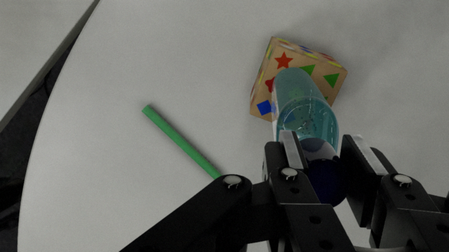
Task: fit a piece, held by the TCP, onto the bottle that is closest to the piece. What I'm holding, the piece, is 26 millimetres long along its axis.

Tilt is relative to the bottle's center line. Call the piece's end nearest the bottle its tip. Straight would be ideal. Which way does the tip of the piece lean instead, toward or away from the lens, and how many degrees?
Away from the lens, 2°
